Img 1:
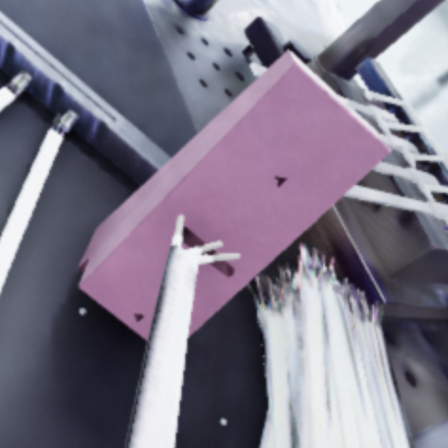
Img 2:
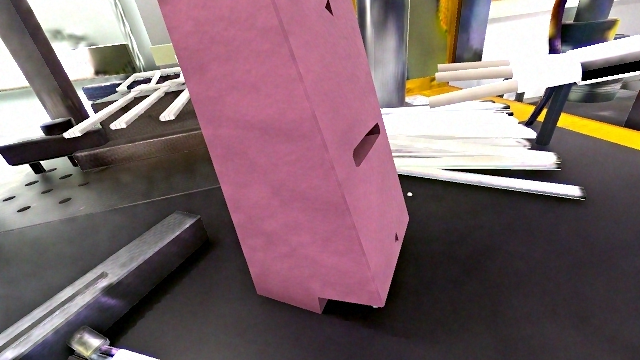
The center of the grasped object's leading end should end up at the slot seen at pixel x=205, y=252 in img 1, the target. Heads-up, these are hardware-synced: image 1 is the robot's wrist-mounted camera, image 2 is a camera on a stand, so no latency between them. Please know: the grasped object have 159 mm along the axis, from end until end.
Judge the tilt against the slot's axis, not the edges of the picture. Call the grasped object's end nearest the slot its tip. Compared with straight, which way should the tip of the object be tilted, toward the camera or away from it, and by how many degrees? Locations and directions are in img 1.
Away from the camera, 2°

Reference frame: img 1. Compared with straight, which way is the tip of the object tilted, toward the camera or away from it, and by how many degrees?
Toward the camera, 2°

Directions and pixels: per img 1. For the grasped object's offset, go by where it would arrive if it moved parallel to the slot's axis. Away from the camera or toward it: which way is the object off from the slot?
toward

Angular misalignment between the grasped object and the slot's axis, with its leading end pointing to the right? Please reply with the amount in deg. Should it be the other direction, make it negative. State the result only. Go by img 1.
1

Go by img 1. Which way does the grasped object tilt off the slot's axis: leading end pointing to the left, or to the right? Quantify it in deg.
Right, 1 degree
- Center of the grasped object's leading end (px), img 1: [209, 237]
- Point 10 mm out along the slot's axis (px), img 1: [205, 266]
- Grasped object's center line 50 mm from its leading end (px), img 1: [202, 339]
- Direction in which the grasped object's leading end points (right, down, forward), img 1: [0.10, -0.36, 0.93]
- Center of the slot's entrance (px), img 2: [368, 142]
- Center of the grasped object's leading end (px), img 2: [434, 84]
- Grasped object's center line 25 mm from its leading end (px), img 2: [603, 43]
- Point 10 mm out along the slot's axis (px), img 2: [402, 135]
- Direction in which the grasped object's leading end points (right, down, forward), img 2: [-0.85, 0.07, 0.52]
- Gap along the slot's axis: 21 mm
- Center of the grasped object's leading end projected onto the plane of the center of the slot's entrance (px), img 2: [342, 108]
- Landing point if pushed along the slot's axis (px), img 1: [210, 208]

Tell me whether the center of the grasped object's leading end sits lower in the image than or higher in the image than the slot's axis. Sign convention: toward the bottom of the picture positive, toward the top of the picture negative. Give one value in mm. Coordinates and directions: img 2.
-10

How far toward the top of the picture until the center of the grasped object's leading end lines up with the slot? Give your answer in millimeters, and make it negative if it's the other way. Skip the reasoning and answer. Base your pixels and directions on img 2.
-10

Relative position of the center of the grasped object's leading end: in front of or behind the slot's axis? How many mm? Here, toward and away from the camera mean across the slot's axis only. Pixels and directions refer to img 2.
In front, 13 mm

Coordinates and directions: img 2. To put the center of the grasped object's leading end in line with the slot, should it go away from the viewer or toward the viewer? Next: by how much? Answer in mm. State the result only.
Away, 13 mm
